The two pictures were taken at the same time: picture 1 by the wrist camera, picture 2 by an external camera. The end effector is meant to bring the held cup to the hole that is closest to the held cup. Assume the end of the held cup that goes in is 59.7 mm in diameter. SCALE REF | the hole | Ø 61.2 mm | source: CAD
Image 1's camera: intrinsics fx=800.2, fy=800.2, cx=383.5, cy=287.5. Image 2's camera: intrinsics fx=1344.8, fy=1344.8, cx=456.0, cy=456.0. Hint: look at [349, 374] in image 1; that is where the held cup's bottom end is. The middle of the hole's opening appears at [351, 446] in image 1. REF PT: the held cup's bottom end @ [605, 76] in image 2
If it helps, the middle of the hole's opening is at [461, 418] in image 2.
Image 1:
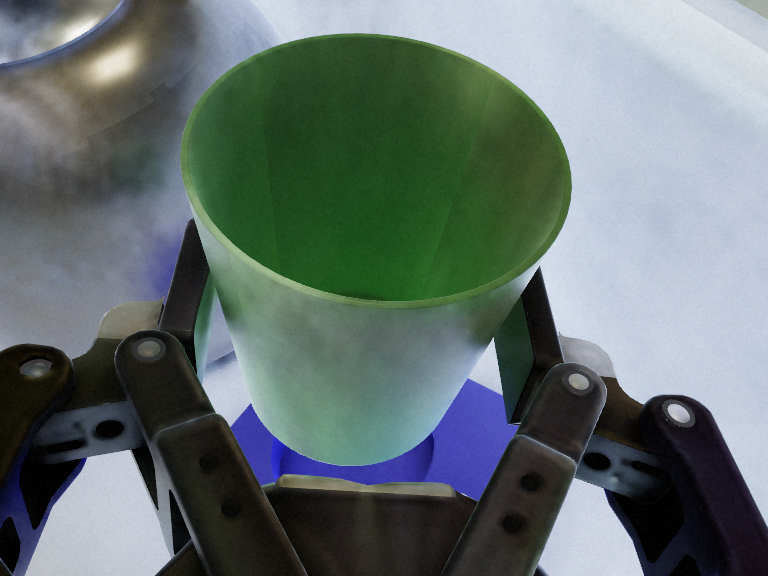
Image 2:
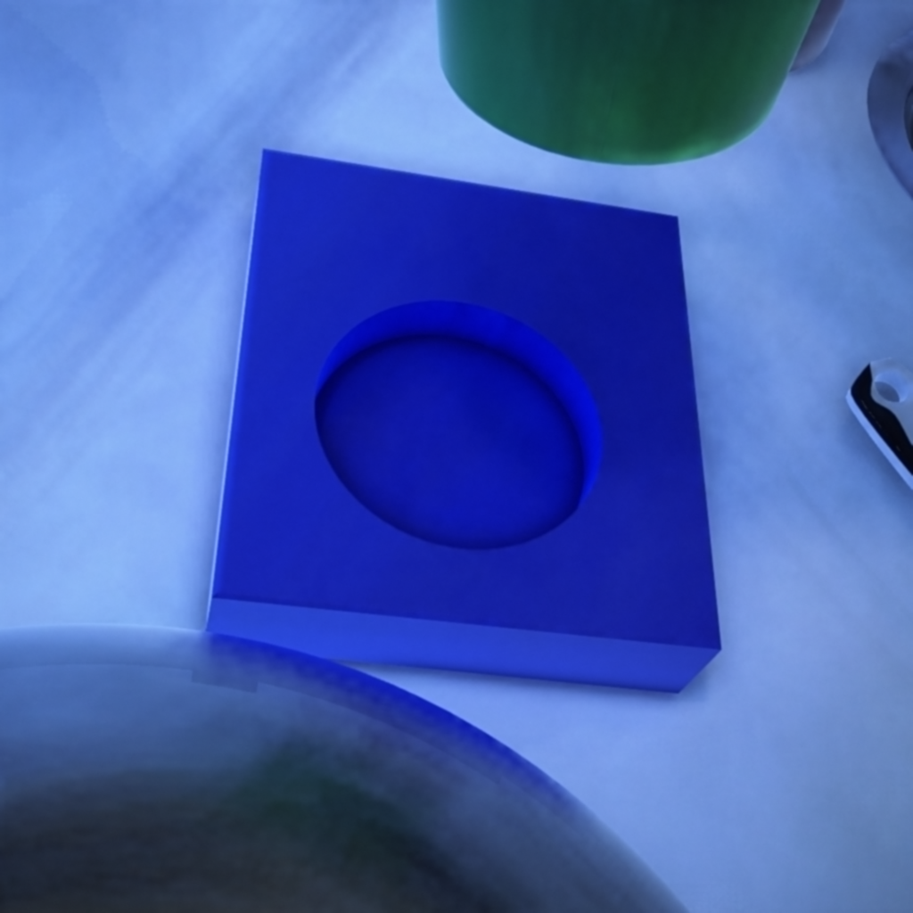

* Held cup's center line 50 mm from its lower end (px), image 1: [365, 260]
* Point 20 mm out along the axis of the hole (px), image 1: [341, 419]
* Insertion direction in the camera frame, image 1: [0.14, 0.62, 0.77]
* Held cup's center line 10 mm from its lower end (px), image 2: [615, 22]
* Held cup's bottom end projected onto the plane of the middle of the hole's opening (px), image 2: [494, 339]
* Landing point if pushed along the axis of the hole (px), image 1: [388, 490]
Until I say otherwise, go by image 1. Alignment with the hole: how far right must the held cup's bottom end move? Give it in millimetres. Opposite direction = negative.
-6.9
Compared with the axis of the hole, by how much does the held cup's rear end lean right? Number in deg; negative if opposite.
14
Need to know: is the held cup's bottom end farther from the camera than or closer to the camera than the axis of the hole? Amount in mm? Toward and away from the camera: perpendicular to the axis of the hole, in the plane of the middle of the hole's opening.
Closer, 21.8 mm
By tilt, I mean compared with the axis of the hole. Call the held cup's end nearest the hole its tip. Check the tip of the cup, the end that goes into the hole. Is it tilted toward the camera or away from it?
Away from it
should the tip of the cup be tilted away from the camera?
no
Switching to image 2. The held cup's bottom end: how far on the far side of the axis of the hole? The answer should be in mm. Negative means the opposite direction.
22.9
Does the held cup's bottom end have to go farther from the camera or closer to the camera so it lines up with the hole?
Closer
